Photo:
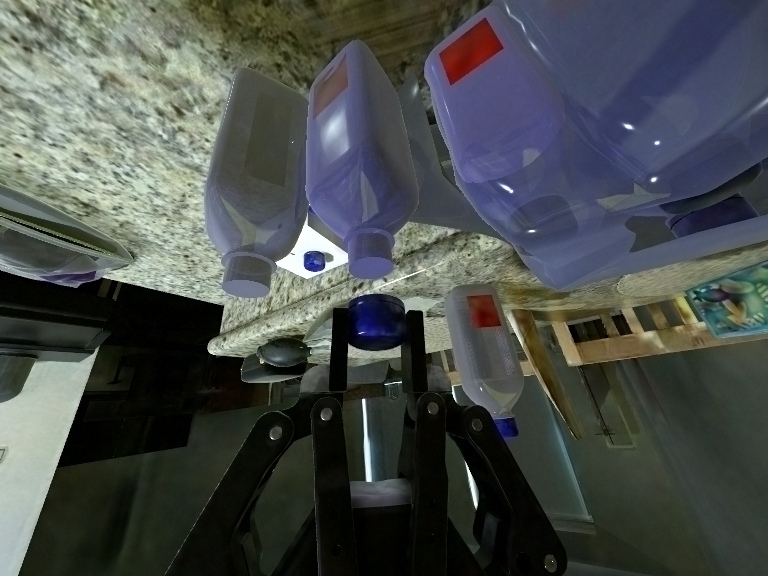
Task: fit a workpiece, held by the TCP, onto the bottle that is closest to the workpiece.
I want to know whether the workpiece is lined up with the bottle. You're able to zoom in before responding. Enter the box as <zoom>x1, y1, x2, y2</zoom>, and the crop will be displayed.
<zoom>290, 210, 460, 380</zoom>
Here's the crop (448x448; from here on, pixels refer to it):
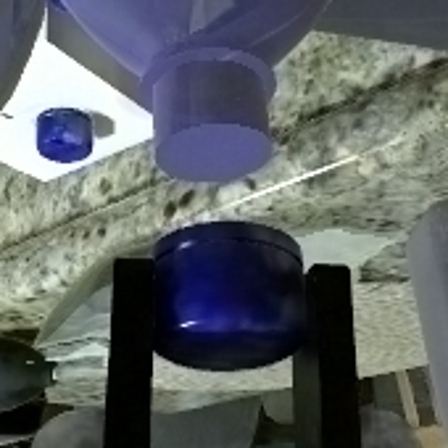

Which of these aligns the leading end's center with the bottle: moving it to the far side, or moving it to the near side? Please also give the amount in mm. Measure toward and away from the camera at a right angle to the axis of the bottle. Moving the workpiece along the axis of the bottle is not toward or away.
far side, 2.4 mm

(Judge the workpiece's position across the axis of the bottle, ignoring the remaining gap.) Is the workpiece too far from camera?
No

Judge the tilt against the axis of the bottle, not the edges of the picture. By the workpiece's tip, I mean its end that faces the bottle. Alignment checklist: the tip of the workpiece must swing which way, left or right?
left
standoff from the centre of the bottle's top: 25.1 mm
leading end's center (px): (225, 258)
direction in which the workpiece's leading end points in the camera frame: [-0.03, -0.85, 0.52]
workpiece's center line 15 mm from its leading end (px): (227, 329)
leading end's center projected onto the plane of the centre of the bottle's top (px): (215, 150)

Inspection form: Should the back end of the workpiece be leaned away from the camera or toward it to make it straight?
The back end should be leaned 7° away from the camera.
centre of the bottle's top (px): (214, 155)
